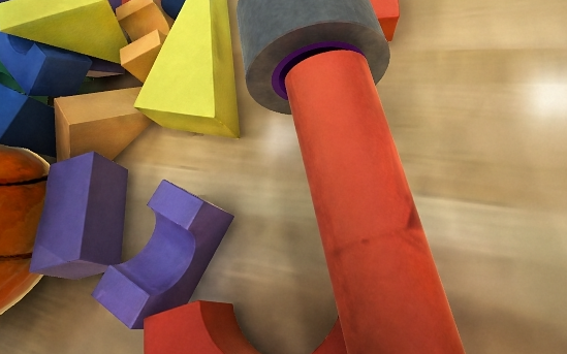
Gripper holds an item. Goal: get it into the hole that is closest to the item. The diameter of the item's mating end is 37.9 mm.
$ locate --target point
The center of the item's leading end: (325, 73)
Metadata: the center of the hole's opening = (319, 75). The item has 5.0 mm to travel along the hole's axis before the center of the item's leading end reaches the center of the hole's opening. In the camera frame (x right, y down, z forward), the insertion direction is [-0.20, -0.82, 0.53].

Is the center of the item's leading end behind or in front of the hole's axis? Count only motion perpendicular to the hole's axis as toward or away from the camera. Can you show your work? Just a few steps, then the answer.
Leading end at (325, 73), hole at (319, 75)
Gap along the axis ≈ 5.0 mm
Pushed straight in, it lands at (323, 64)
Its miss has a component of 9.1 px toward the viewer
Scale that way ≈ 1.33 px/mm
Offset = 9.1 / 1.33 = 6.8 mm
Answer: In front

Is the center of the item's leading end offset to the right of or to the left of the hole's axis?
Right

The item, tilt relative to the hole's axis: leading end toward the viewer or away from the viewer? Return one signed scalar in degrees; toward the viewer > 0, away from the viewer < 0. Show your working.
If it were straight, the item would be seen about 53° from end-on
It's seen about 63° from end-on
Its back end leans 63 - 53 = 10° away from the viewer, so its leading end points toward the viewer
Answer: 10
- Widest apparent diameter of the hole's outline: 83 px
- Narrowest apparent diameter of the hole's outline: 49 px
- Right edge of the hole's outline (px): (359, 64)
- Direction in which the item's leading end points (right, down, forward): [-0.23, -0.90, 0.38]
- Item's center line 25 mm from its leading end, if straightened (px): (339, 120)
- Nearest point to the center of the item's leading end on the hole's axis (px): (321, 83)
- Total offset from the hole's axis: 7.5 mm
